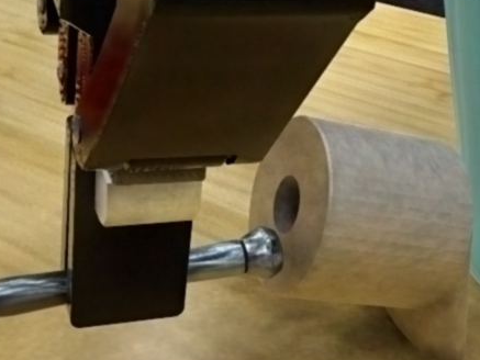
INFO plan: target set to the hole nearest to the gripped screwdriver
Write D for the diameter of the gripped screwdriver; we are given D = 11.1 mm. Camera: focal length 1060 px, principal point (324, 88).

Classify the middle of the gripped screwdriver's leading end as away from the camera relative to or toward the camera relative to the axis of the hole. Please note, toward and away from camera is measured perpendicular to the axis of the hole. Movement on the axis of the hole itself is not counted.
Toward

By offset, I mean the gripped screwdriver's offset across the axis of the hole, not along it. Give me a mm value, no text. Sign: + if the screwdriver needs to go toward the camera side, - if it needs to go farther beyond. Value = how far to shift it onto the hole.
-5

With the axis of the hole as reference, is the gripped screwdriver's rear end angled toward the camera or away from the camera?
Away

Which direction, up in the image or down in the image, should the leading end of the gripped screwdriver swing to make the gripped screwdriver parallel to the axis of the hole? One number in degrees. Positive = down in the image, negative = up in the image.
15.7

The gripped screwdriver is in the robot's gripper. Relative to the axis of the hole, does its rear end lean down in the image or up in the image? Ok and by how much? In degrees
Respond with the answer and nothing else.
Down, 15.7 deg

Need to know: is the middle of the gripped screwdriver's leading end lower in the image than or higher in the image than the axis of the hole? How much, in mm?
Lower, 10 mm

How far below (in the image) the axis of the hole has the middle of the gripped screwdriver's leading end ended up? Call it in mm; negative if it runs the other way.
10
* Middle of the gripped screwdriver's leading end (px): (277, 250)
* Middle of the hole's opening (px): (286, 204)
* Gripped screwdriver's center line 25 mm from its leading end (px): (158, 271)
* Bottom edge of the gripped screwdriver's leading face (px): (280, 274)
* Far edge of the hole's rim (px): (273, 203)
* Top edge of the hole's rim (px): (289, 175)
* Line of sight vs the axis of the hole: 64.4 deg
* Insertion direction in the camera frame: [0.88, 0.17, 0.45]
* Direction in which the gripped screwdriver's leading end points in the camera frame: [0.94, -0.11, 0.33]
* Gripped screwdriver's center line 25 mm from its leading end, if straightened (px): (163, 237)
